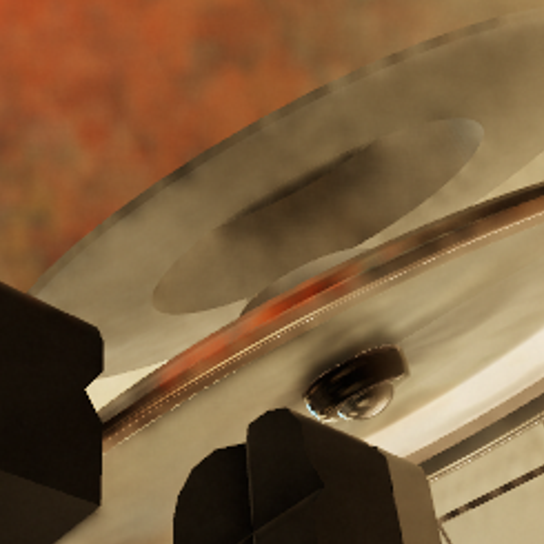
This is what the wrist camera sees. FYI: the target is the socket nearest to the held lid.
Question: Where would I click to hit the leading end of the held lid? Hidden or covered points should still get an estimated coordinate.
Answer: (308, 291)
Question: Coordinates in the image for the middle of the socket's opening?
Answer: (318, 223)
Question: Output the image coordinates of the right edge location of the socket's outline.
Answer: (483, 134)
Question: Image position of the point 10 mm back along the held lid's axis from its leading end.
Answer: (351, 372)
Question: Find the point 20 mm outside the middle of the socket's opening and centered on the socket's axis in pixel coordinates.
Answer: (407, 383)
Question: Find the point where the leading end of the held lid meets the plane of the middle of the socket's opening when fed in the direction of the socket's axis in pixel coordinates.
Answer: (279, 238)
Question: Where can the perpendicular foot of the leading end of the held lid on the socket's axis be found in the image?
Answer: (347, 275)
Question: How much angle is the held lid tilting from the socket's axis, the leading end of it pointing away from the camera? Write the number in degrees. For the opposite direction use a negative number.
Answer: 6.7
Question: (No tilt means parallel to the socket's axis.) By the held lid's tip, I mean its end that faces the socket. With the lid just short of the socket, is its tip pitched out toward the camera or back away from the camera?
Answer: Back away from the camera
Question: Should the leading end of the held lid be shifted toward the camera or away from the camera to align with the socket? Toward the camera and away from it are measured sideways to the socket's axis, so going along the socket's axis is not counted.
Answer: Away
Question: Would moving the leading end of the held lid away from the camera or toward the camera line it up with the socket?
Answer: Away
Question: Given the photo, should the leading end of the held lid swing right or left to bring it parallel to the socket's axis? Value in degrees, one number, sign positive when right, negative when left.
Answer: -0.4
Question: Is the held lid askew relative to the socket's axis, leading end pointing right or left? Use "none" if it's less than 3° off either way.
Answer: none
